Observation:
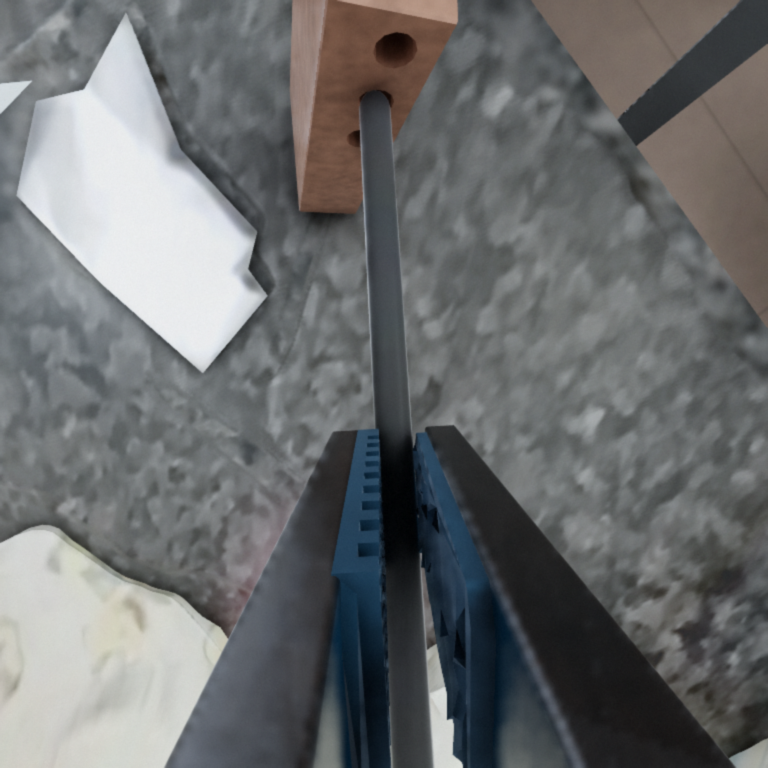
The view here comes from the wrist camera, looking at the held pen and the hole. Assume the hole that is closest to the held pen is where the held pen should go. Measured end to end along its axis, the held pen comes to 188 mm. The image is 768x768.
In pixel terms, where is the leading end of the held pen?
(374, 101)
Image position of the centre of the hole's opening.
(375, 102)
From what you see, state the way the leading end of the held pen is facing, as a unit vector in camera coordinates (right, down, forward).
[-0.05, -0.98, 0.18]
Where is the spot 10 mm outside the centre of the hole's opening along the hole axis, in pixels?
(378, 145)
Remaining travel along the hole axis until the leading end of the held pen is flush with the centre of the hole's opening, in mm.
1.6 mm
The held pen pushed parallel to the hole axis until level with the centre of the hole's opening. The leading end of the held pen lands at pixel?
(373, 94)
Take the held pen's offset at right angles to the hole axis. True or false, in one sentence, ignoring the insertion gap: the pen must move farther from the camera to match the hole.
True, it must move farther from the camera.
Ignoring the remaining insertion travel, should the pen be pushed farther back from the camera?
Yes.
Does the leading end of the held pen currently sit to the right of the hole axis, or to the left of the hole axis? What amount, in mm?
left, 0.4 mm
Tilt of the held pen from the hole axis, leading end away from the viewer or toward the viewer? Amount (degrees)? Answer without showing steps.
away, 16°
